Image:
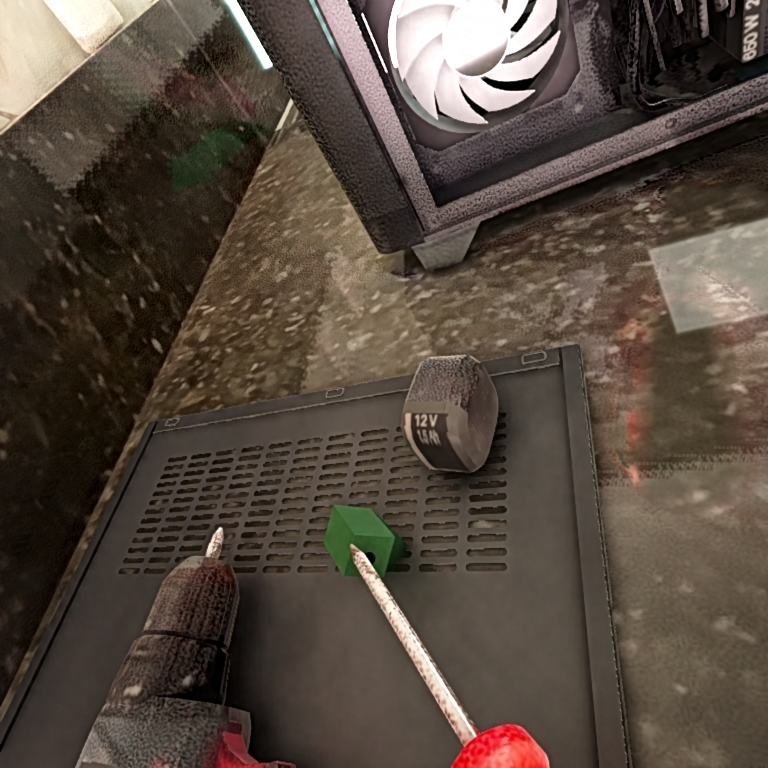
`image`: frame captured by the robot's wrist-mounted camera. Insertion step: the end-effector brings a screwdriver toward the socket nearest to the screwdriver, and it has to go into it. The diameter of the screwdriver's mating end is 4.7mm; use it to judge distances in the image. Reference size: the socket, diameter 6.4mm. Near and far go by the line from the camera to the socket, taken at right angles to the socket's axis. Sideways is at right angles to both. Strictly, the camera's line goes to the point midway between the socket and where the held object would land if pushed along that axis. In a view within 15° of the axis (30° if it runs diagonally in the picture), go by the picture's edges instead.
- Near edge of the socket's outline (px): (364, 554)
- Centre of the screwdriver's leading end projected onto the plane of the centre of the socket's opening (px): (347, 540)
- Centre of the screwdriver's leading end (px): (351, 545)
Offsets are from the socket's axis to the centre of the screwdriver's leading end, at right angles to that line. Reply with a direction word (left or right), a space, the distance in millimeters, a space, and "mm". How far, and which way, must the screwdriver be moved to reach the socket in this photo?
right 2 mm
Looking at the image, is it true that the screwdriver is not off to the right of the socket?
Yes
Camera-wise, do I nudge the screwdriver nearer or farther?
farther
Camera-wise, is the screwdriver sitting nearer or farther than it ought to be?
nearer
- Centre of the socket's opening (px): (368, 559)
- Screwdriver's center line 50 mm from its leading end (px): (407, 637)
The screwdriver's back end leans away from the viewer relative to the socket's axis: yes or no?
Yes
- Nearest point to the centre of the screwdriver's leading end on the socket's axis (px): (371, 564)
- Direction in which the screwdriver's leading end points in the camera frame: [-0.39, -0.27, 0.88]
